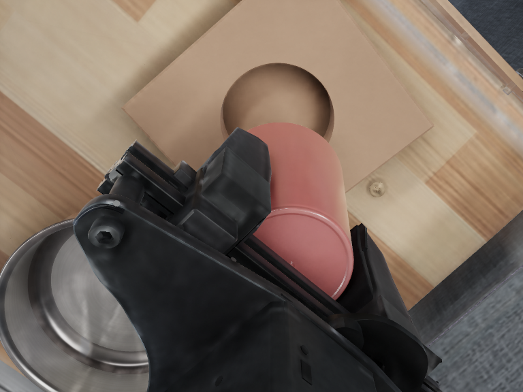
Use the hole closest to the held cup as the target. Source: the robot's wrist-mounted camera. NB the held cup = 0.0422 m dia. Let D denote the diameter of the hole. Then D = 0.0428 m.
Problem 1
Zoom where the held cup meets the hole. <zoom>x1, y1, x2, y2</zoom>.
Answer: <zoom>120, 20, 430, 330</zoom>
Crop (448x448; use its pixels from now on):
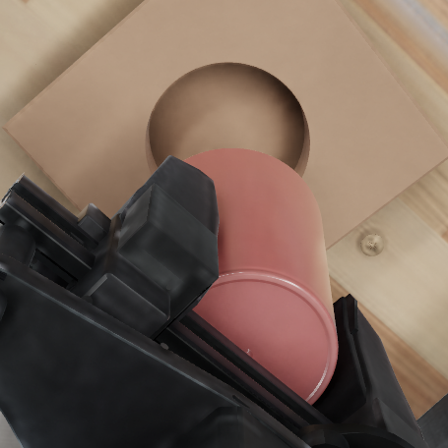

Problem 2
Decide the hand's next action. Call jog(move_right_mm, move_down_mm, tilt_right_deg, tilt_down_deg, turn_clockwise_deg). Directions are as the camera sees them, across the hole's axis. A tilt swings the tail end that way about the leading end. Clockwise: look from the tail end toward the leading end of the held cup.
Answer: jog(-0.2, -13.1, -2, -4, 0)

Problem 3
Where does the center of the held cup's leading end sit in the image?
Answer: x=229, y=236

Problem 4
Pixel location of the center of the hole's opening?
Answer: x=227, y=145

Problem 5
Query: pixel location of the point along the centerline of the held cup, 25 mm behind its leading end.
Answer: x=236, y=284

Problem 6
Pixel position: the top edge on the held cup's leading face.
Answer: x=231, y=147

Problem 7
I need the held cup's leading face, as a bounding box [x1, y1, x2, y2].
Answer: [137, 147, 321, 317]

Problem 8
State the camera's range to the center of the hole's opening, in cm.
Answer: 23.2 cm

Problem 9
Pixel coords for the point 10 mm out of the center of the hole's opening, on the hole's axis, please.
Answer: x=228, y=154

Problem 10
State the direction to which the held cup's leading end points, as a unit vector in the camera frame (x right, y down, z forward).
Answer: [-0.03, -0.41, 0.91]

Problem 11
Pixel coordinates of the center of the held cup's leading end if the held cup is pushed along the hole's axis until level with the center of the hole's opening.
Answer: x=227, y=194

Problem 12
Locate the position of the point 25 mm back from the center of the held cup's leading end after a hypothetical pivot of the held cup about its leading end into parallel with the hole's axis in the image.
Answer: x=232, y=275
